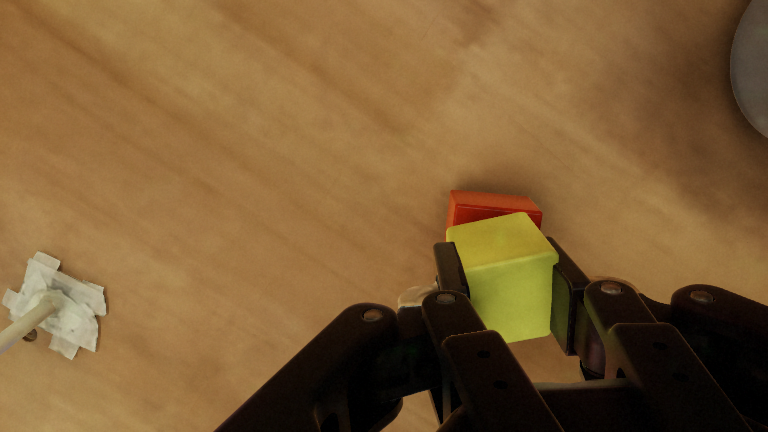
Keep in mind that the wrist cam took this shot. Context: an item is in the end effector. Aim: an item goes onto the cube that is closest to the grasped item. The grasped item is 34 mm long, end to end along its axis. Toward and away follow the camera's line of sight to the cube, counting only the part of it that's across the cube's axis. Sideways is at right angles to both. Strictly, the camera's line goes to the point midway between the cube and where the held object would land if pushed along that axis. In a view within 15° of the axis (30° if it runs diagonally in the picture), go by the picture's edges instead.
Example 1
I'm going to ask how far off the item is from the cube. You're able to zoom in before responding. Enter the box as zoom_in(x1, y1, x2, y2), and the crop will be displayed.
zoom_in(360, 130, 600, 370)
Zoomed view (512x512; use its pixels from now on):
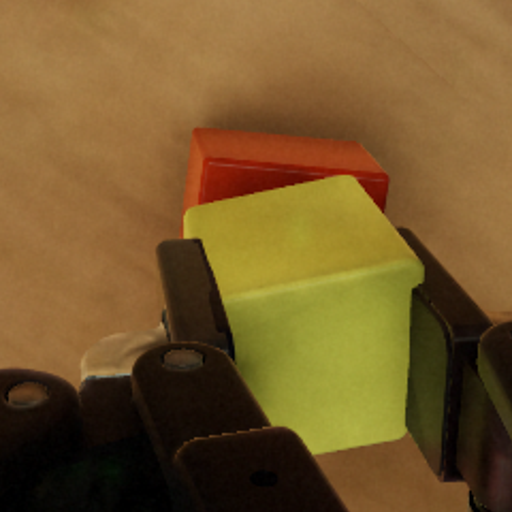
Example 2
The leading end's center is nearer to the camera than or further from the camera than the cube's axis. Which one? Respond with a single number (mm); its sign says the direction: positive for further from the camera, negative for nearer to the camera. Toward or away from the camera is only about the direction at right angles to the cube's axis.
-2.8
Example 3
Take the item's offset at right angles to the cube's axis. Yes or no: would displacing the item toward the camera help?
No
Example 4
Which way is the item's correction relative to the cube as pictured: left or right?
Right
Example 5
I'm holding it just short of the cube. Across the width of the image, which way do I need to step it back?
To the right.
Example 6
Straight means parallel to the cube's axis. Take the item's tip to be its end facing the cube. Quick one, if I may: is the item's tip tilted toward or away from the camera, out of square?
Toward
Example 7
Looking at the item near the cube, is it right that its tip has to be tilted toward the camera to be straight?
No
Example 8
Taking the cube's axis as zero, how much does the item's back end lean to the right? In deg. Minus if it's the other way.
0
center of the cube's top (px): x=285, y=255
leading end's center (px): x=267, y=266
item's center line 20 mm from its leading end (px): x=293, y=323
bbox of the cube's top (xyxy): [182, 158, 392, 348]
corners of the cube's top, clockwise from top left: x=202, y=158, x=392, y=174, x=364, y=348, x=182, y=331
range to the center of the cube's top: 19.3 cm
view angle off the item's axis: 28 degrees
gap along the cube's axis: 9.6 mm
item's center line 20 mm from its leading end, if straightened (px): x=285, y=309
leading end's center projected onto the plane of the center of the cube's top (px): x=259, y=249
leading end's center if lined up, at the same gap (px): x=293, y=272
